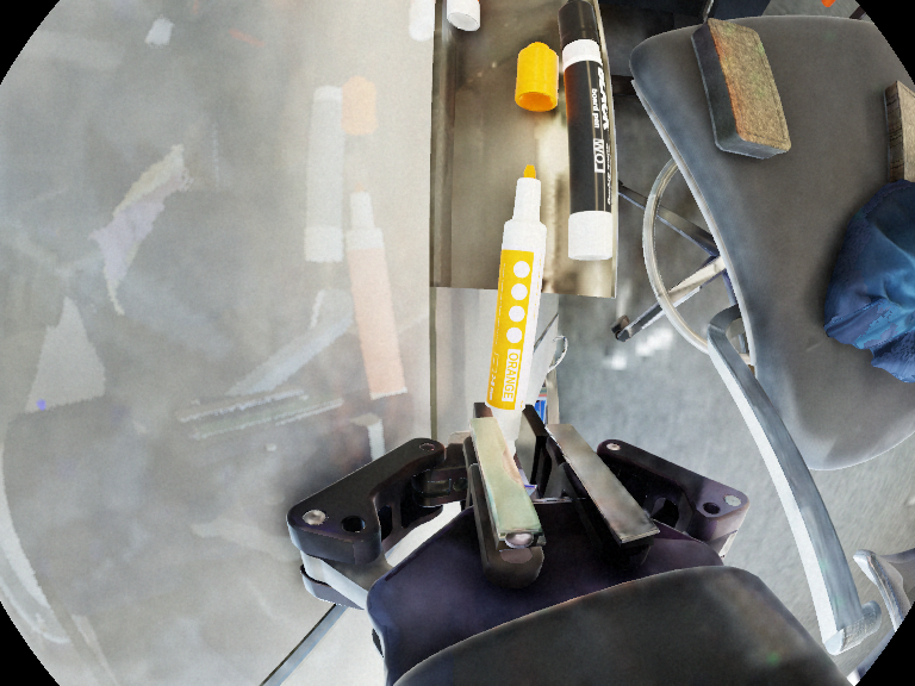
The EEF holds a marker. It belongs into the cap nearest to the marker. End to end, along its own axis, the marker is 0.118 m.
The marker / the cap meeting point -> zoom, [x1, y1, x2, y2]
[430, 70, 610, 250]
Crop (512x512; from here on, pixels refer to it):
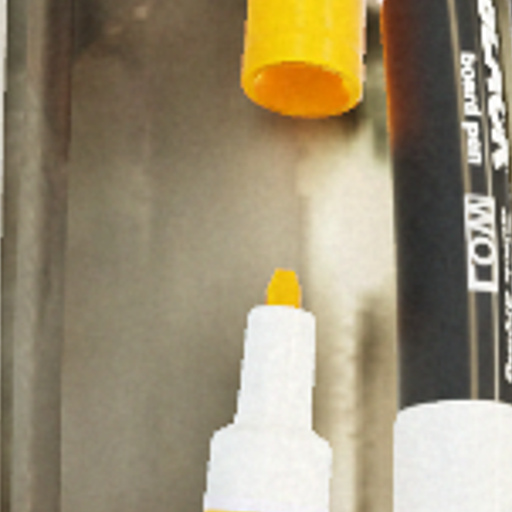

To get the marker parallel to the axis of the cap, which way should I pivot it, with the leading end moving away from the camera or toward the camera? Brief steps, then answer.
If it were straight, the marker would be seen about 70° from end-on
It's seen about 74° from end-on
Its rear end leans 74 - 70 = 4° away from the camera, so its leading end points toward the camera
So: away
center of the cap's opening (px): (301, 89)
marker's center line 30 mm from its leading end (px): (269, 476)
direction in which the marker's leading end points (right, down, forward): [0.08, -0.97, -0.23]
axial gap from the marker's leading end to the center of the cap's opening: 30.7 mm
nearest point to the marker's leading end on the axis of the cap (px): (290, 271)
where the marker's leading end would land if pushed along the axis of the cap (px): (296, 89)
